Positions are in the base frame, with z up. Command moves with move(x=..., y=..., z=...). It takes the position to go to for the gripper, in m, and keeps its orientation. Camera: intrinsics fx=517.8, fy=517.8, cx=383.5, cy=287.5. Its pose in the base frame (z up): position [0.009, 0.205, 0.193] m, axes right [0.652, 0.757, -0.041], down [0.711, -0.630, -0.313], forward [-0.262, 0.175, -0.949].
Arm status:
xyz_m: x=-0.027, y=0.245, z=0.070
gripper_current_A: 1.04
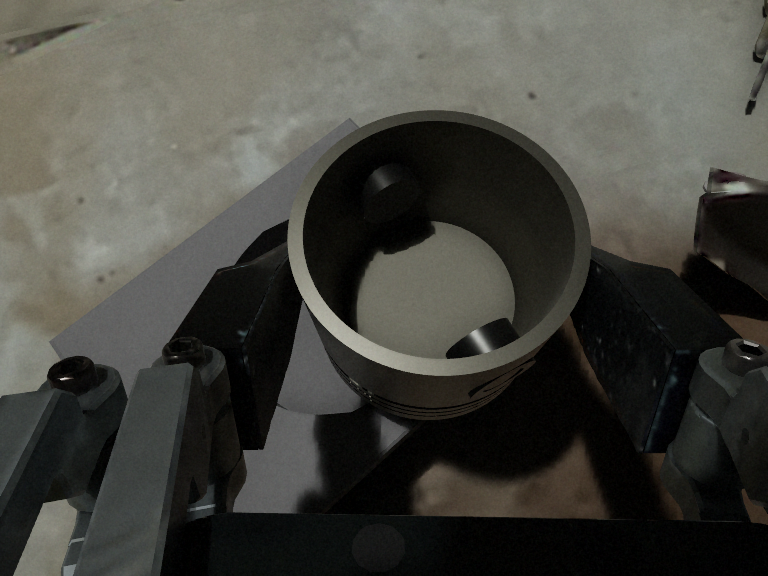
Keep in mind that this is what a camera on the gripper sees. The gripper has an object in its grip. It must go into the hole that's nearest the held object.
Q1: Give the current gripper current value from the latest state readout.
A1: 1.04 A
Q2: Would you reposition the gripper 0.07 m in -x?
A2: move(x=-0.097, y=0.245, z=0.070)
